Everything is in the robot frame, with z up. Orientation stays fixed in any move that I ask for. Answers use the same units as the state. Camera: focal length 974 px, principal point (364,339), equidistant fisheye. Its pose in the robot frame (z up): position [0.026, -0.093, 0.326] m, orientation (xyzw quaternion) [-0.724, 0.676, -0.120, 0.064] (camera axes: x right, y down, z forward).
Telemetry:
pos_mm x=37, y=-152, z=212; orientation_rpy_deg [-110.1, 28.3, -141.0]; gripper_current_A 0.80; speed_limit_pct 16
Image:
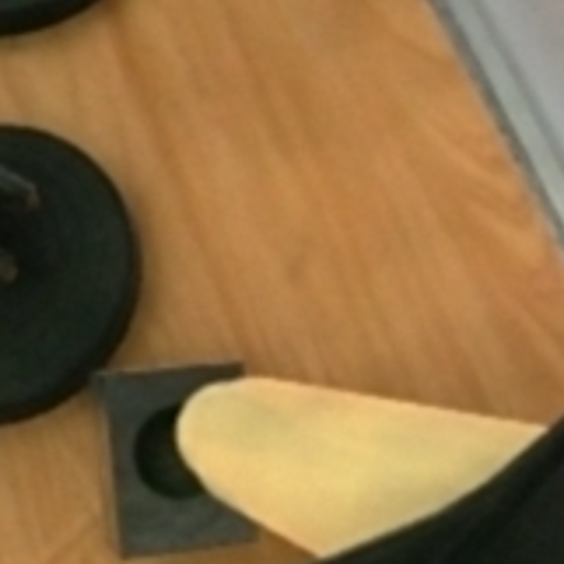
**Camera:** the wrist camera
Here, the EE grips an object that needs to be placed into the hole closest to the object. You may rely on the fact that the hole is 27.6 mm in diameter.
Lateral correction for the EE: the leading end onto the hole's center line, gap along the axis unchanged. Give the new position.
x=29, y=-150, z=211
